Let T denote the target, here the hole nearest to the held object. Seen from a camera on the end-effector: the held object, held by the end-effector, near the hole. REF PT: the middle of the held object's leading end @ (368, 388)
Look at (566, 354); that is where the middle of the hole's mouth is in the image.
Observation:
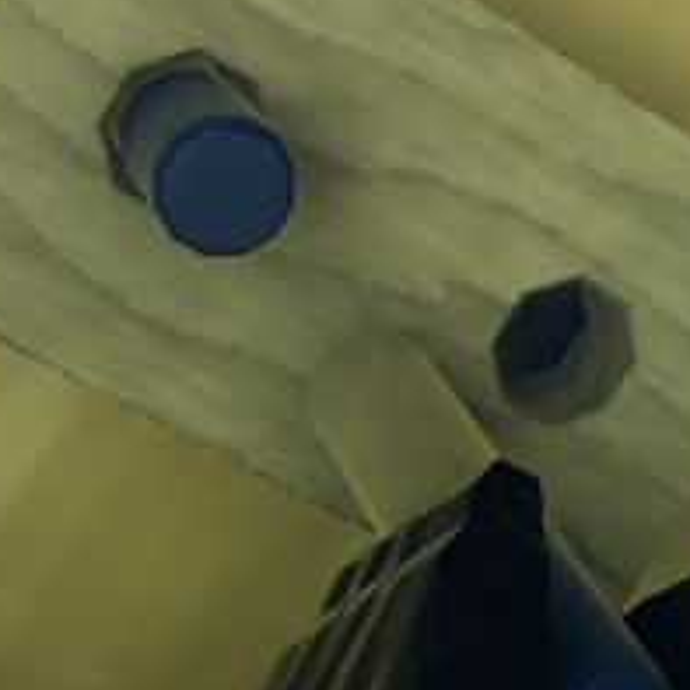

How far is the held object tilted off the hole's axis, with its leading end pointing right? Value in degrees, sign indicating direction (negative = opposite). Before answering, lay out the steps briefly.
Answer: Leading end at (368, 388)
10 mm back along its center line: (410, 452)
If it were straight, that would be at (404, 436)
The difference has a component of 6.3 px right
At about 15.22 px/mm, that's 6.3 / 15.22 = 0.4 mm
Its back end leans asin(0.4 / 10) = 2° that way, so its leading end points left
Answer: -2
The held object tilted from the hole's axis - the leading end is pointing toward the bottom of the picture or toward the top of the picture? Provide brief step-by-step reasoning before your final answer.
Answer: Leading end at (368, 388)
10 mm back along its center line: (410, 452)
If it were straight, that would be at (404, 436)
The difference has a component of 17.4 px toward the bottom of the picture
At about 14.85 px/mm, that's 17.4 / 14.85 = 1.2 mm
Its back end leans asin(1.2 / 10) = 7° that way, so its leading end points toward the top of the picture
Answer: up
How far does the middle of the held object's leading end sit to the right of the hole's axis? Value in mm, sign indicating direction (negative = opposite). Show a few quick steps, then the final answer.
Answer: Leading end at (368, 388), hole at (566, 354)
Gap along the axis ≈ 2.9 mm
Pushed straight in, it lands at (358, 376)
Its miss has a component of 208.7 px left
Scale that way ≈ 13.67 px/mm
Offset = 208.7 / 13.67 = 15.3 mm
Answer: -15.3
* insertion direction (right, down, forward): [-0.27, -0.20, 0.94]
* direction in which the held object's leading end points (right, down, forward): [-0.31, -0.31, 0.90]
